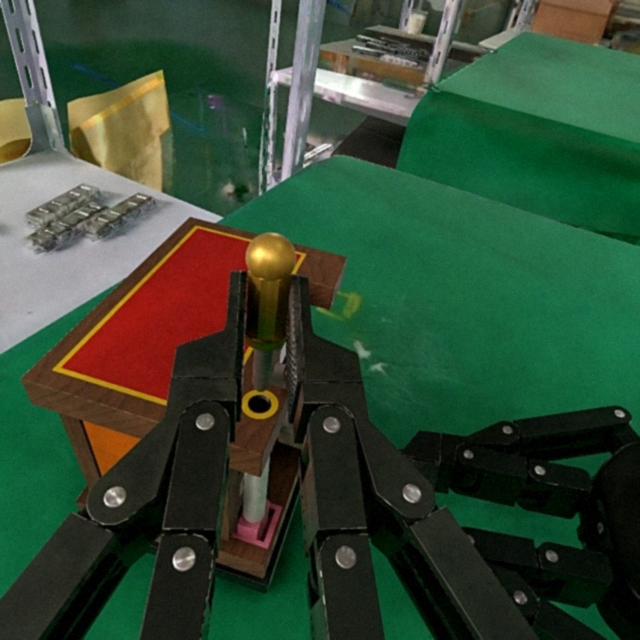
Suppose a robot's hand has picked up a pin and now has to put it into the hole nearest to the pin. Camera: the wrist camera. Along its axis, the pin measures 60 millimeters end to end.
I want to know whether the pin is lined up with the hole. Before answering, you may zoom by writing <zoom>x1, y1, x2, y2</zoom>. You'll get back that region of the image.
<zoom>200, 300, 330, 430</zoom>
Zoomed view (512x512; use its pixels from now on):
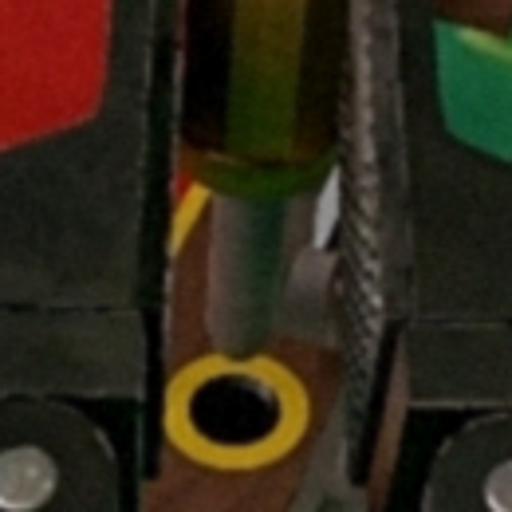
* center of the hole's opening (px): (235, 408)
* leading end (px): (238, 346)
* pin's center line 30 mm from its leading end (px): (259, 85)
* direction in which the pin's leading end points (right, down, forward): [-0.13, 0.77, 0.62]
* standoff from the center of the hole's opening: 5 mm
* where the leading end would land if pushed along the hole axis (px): (236, 386)
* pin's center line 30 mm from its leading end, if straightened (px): (253, 95)
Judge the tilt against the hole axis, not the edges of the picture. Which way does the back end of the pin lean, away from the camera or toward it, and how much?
Away from the camera, 2.2 degrees.
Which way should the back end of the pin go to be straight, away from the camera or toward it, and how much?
Toward the camera, 2.2 degrees.
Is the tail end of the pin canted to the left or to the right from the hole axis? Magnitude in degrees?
right, 0.8°
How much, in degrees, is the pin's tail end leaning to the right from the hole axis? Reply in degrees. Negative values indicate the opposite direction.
0.8
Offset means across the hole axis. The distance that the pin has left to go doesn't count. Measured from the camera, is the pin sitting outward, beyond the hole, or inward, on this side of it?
Outward
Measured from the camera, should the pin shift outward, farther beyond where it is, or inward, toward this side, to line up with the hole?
Inward
